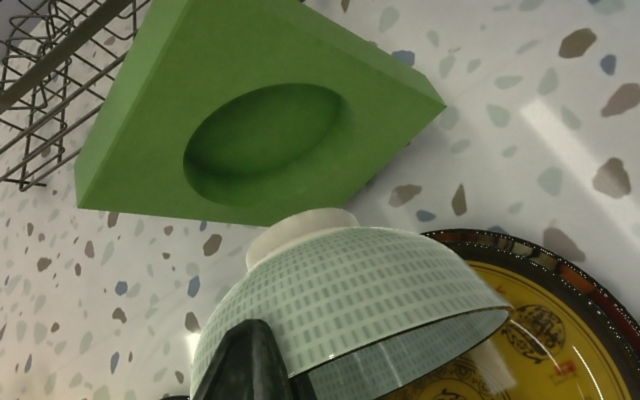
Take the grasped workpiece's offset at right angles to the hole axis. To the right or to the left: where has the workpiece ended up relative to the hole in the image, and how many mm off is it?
To the left, 2.8 mm
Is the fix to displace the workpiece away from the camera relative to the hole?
No
